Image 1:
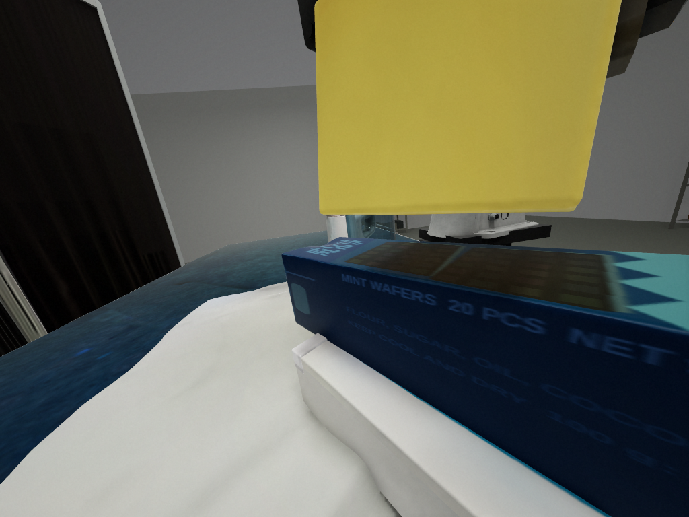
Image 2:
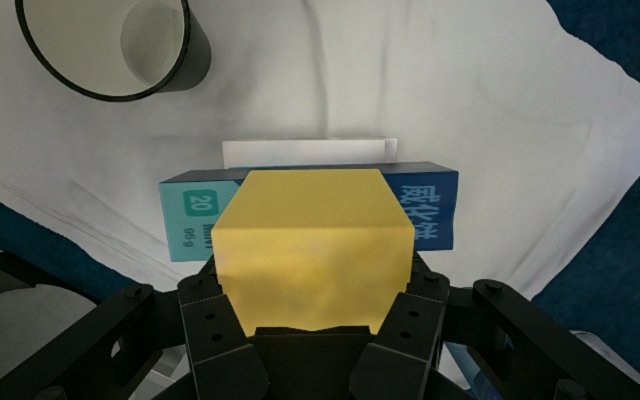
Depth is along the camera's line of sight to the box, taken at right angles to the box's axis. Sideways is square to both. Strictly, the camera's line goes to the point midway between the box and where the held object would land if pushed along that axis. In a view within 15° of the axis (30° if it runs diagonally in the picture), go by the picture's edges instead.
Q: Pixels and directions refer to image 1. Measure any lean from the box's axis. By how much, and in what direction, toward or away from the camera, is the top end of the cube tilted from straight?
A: 6.8° away from the camera

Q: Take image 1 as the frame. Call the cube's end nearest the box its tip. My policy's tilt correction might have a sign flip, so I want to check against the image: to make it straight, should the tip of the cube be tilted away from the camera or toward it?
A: The tip should be tilted away from the camera.

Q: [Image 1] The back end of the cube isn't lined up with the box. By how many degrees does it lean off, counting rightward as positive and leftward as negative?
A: +3.6°

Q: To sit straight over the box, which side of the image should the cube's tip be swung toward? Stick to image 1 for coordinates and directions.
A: Right

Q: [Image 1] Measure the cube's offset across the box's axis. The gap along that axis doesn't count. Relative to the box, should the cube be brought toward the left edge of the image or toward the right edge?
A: It should be brought toward the right edge.

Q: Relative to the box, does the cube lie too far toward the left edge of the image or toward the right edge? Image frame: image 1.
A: It lies too far toward the left edge.

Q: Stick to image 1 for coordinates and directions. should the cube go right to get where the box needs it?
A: yes
